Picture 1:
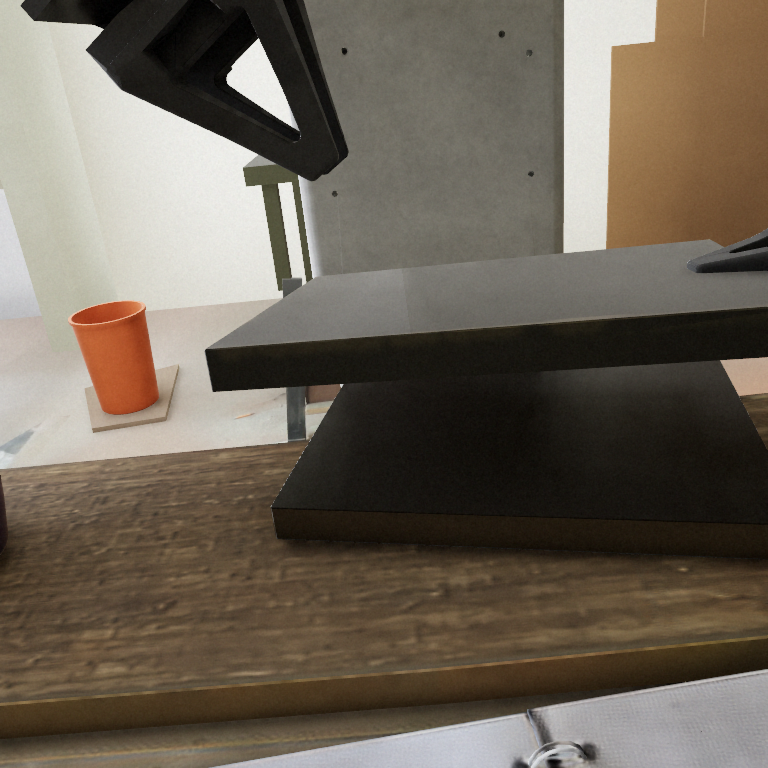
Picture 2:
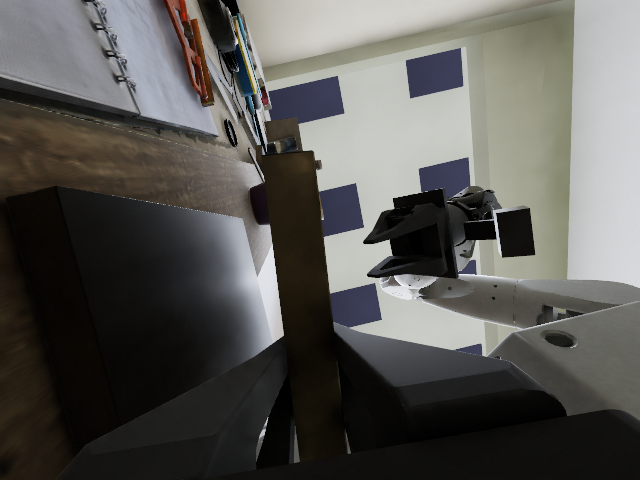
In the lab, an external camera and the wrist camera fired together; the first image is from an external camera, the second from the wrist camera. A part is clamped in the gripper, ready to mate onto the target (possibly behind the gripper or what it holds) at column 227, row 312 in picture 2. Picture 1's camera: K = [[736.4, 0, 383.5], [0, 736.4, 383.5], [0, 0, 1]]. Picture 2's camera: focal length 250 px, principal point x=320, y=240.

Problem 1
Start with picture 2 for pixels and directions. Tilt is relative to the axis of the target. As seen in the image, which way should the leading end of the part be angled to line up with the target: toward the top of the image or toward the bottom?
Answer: bottom
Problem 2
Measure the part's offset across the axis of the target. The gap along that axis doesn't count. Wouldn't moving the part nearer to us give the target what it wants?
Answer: Yes
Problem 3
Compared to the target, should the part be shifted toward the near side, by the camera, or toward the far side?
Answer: Toward the near side, 10.0 mm.
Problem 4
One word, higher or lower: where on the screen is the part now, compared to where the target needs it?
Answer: lower
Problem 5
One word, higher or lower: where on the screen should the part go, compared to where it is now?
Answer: higher
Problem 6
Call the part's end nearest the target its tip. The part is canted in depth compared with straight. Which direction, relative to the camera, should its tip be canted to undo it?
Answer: Away from the camera
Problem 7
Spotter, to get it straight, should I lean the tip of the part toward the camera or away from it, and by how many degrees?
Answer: Away from the camera, 4°
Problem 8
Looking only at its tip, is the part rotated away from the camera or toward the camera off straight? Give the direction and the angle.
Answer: Toward the camera, 4°
